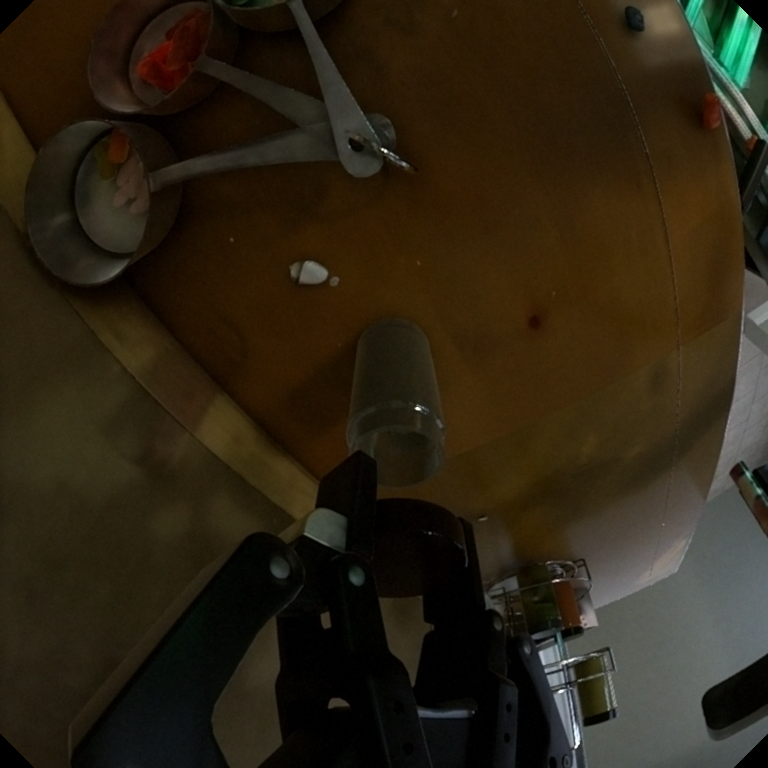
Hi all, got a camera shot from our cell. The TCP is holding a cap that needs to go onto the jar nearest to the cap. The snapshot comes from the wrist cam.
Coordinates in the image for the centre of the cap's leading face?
(396, 539)
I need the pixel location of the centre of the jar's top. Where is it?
(396, 460)
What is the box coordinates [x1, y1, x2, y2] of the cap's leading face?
[330, 497, 462, 571]
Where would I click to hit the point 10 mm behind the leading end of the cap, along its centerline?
(397, 565)
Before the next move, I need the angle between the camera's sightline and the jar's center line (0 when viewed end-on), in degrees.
49 degrees
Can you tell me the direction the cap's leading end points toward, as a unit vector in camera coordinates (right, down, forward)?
[0.01, -0.51, 0.86]
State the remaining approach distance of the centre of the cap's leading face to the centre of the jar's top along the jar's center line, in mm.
35 mm
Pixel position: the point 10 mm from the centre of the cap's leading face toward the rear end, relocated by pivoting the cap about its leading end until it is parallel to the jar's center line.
(397, 566)
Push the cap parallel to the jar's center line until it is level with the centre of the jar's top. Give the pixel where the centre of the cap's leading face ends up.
(394, 461)
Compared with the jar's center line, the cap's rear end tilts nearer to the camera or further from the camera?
nearer
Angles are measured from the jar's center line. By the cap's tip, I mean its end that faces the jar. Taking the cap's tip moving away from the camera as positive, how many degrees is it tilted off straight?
5°
